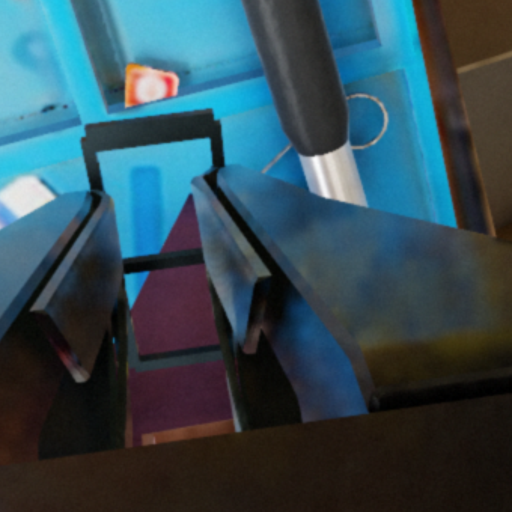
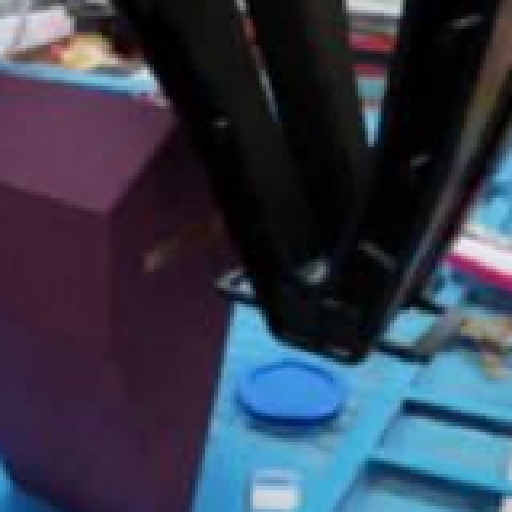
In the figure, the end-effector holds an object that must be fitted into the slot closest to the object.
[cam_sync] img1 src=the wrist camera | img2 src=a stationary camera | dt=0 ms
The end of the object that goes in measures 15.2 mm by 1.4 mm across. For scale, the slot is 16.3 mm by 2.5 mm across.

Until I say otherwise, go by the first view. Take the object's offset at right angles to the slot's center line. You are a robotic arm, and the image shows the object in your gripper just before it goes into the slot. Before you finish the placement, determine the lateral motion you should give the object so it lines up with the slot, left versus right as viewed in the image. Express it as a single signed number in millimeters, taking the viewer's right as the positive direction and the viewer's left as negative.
+3 mm
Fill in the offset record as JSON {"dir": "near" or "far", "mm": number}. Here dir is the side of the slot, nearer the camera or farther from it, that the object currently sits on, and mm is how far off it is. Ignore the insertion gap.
{"dir": "far", "mm": 4}
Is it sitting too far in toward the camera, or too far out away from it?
Too far out away from it
